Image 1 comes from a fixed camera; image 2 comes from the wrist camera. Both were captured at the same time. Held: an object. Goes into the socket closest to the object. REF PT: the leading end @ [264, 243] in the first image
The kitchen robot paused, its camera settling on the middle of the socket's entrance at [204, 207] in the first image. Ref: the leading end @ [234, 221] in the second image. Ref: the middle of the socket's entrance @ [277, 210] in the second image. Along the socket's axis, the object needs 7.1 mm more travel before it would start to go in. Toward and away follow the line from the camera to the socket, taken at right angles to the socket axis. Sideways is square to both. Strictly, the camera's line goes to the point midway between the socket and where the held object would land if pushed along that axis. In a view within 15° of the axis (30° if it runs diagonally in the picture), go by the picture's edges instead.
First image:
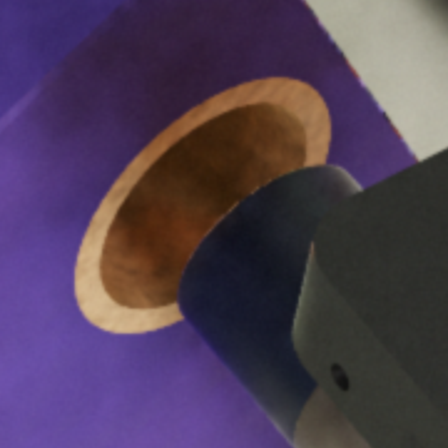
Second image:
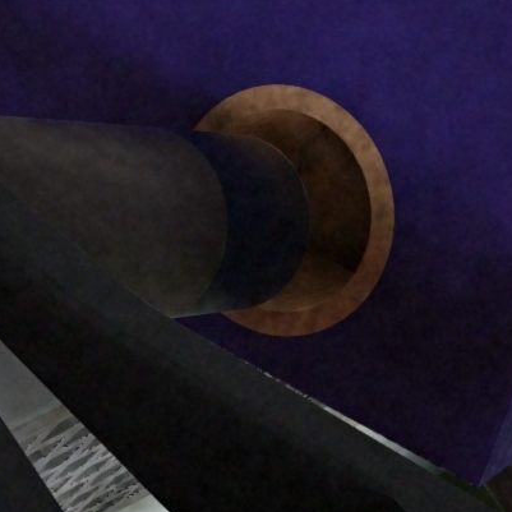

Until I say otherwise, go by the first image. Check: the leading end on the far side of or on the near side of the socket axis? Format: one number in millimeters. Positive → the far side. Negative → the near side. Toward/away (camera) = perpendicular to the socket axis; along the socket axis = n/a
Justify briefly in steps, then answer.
The first image: leading end at [264, 243], socket at [204, 207]
The second image: leading end at [234, 221], socket at [277, 210]
Let g be the gap along the axis, d the offset away from the first image's camera, and s the offset to the right in the first image
s ≈ 1.9 mm
In the first image it looks 7.4 mm out along the axis: 0.86 g + 0.5 d = 7.4
In the second image it looks 0.3 mm across the axis (down is positive): -0.51 d + 0.86 s = 0.3
Solving: g = 7.1 mm, d = 2.6 mm
Final answer: 2.6

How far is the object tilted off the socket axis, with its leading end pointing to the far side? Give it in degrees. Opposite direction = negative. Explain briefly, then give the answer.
If it were straight, the object would be seen about 61° from end-on
It's seen about 64° from end-on
Its tail end leans 64 - 61 = 3° to the far side, so its leading end points to the near side
Final answer: -3

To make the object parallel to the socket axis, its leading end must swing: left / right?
Left
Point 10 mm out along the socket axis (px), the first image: [260, 263]
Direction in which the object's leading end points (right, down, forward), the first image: [-0.60, -0.70, 0.38]
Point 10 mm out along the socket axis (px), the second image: [243, 217]
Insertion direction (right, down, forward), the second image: [0.47, -0.02, 0.88]
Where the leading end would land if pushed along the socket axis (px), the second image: [259, 216]
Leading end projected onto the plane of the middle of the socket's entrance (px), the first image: [224, 203]

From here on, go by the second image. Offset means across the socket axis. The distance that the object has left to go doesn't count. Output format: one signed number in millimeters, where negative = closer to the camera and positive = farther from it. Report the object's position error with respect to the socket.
3.1

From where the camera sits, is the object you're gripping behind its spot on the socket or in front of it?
Behind
